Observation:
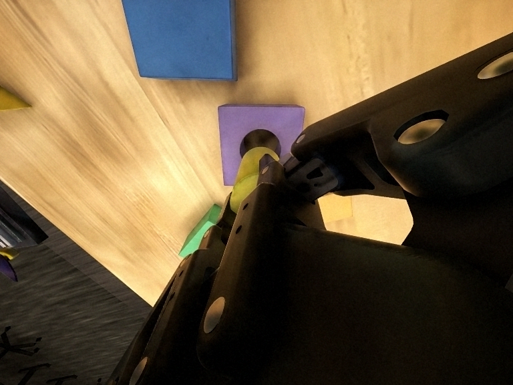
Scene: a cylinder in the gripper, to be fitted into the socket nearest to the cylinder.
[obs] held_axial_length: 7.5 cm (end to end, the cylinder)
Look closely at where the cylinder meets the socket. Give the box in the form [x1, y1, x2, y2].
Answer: [220, 100, 330, 210]
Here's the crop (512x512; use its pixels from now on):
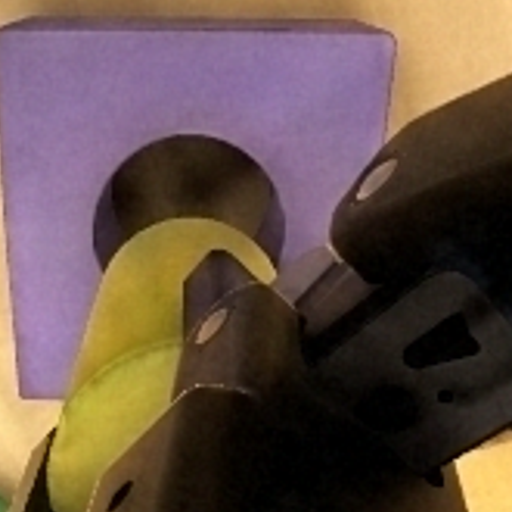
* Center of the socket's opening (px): x=189, y=235
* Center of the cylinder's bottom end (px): x=190, y=311
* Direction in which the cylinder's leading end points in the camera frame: [0.02, -0.42, 0.91]
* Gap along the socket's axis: 5.6 mm
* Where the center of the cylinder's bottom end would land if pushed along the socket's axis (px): x=189, y=301
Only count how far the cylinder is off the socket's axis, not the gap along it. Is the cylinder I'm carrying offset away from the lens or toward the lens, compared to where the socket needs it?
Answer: It's offset away from the lens.
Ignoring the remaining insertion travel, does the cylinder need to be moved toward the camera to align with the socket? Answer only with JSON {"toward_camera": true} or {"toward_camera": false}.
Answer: {"toward_camera": true}
